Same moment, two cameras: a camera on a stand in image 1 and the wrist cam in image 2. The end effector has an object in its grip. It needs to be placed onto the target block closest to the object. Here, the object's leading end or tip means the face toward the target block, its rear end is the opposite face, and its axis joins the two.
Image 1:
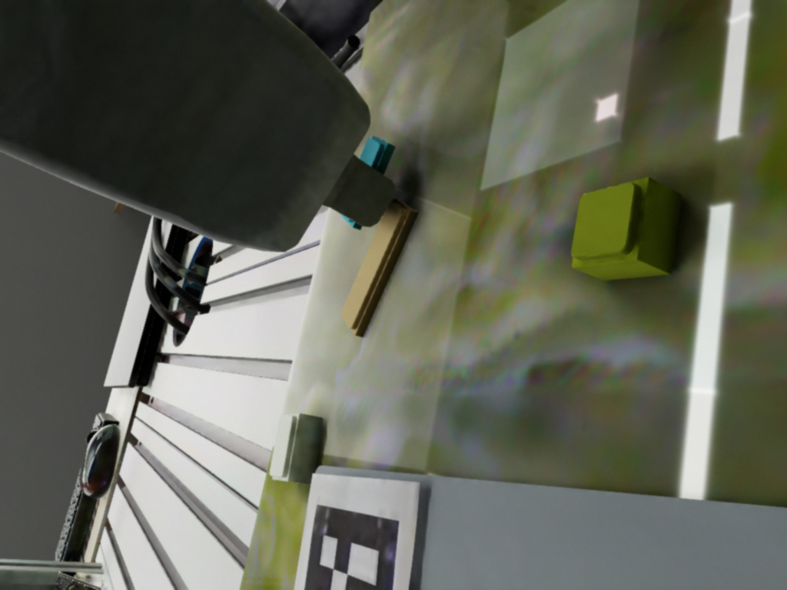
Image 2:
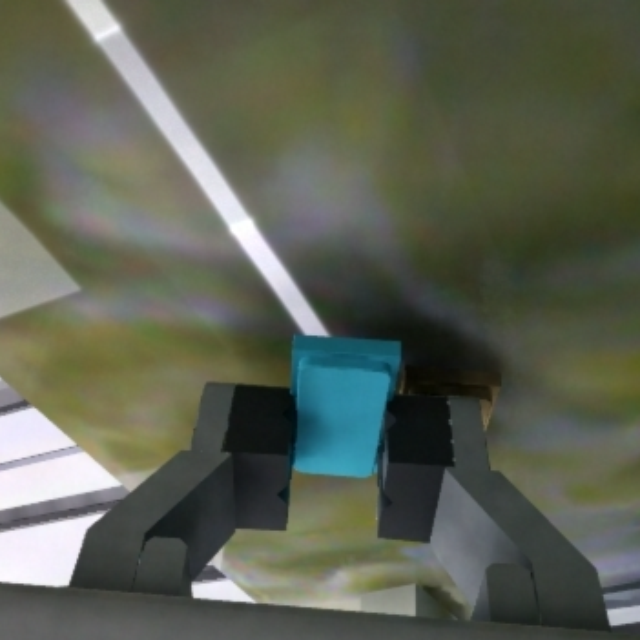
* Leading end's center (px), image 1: [370, 183]
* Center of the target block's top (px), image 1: [370, 264]
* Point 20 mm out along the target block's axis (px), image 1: [318, 247]
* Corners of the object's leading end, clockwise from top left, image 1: [380, 138], [395, 146], [360, 230], [347, 217]
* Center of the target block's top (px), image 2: [431, 470]
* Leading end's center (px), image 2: [339, 401]
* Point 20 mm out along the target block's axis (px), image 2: [433, 568]
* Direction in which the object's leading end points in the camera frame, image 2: [0.10, -0.80, 0.60]
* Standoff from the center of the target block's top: 4.1 mm
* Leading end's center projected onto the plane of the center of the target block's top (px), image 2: [340, 381]
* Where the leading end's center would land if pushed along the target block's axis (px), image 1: [380, 187]

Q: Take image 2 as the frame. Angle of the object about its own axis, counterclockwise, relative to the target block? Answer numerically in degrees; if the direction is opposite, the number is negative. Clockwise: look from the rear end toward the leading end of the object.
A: 0

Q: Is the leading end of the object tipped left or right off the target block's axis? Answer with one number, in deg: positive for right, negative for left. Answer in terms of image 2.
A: -1

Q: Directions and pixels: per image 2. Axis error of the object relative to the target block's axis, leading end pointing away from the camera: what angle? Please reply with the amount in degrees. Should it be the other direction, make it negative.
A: -1

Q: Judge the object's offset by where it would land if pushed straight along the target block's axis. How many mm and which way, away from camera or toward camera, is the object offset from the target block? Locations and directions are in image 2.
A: 26.1 mm toward the camera.

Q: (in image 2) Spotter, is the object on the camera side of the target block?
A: Yes

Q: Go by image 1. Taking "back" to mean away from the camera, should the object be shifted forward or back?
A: forward

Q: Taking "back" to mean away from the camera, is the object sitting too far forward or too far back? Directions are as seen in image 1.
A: too far back
